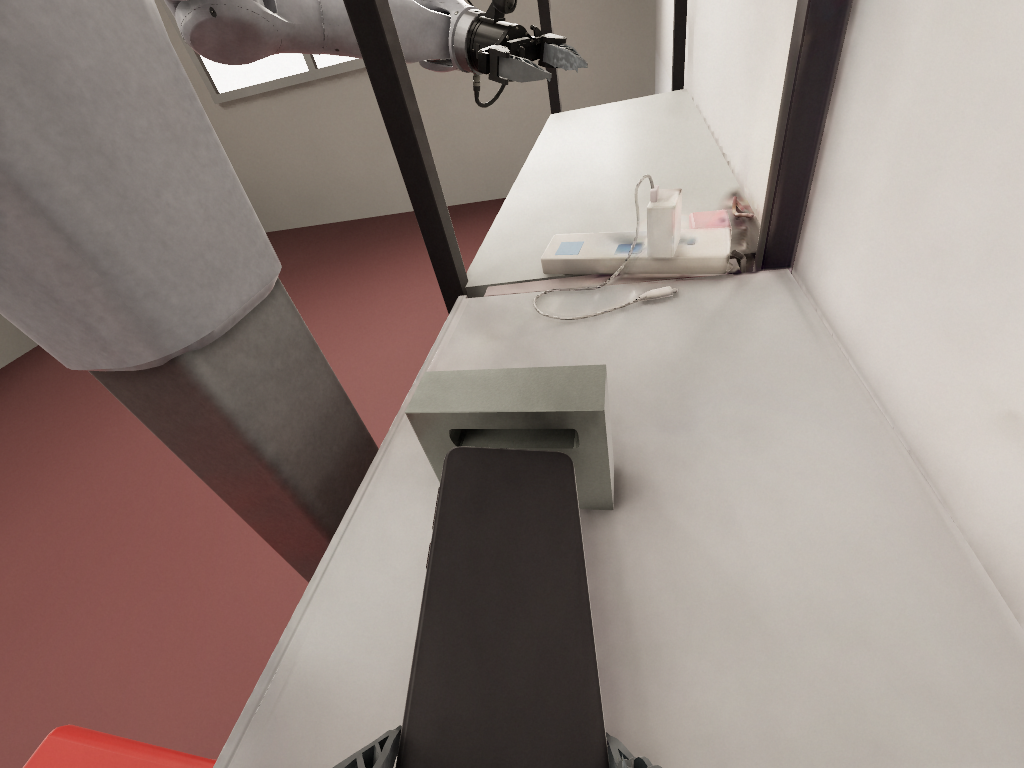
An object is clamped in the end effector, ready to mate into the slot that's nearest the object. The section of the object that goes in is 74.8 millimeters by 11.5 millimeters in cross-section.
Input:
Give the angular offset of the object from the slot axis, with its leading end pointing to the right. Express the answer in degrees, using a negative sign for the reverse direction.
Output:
-10
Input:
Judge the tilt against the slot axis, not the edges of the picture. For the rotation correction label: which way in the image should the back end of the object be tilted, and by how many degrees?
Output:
Left, 10°
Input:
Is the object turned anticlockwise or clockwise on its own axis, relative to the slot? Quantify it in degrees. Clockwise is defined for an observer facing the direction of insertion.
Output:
Clockwise, 15°
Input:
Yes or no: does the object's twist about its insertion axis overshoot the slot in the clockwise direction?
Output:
Yes
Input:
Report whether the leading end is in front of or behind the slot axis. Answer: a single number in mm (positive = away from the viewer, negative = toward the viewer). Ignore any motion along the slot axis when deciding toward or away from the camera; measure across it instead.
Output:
0.0
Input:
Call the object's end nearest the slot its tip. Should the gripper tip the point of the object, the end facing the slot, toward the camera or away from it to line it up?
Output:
Toward the camera
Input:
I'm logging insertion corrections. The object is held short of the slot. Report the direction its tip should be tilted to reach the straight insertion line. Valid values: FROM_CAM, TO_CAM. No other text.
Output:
TO_CAM
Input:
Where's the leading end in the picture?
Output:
(508,452)
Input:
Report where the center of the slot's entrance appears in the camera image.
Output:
(512,438)
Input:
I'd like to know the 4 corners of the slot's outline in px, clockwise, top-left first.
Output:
(446,429), (577,428), (580,448), (454,447)
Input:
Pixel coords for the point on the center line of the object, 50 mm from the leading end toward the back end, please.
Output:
(507,530)
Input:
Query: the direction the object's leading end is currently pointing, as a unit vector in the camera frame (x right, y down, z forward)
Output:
[0.00, -0.67, 0.75]
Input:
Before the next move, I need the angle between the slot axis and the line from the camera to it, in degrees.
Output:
50°
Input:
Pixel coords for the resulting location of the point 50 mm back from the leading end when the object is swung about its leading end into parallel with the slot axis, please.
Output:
(490,529)
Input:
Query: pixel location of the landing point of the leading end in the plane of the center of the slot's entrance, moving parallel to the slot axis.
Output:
(512,438)
